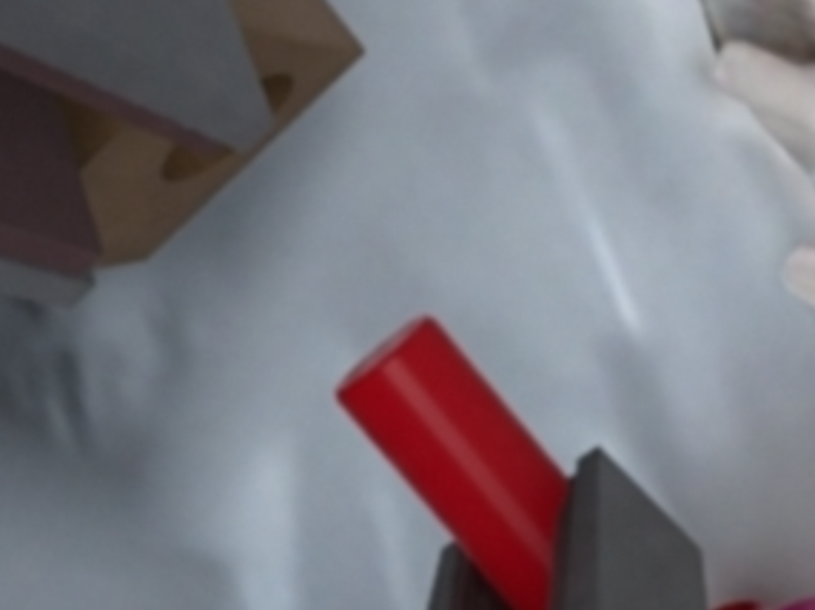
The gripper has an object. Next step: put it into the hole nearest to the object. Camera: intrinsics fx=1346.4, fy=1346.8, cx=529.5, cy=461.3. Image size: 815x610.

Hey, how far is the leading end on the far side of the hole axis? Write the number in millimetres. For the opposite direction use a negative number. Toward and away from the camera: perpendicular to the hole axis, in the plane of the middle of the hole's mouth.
-9.4

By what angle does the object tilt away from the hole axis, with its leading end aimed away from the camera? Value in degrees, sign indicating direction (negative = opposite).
-11
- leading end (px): (380, 352)
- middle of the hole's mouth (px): (227, 128)
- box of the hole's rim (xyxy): [160, 73, 293, 181]
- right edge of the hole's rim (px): (292, 77)
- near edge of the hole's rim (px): (212, 108)
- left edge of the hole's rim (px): (162, 179)
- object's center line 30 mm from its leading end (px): (541, 543)
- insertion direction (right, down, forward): [-0.62, -0.78, -0.05]
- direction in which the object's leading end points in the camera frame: [-0.62, -0.75, -0.24]
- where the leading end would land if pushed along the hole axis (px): (196, 123)
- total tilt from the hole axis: 11°
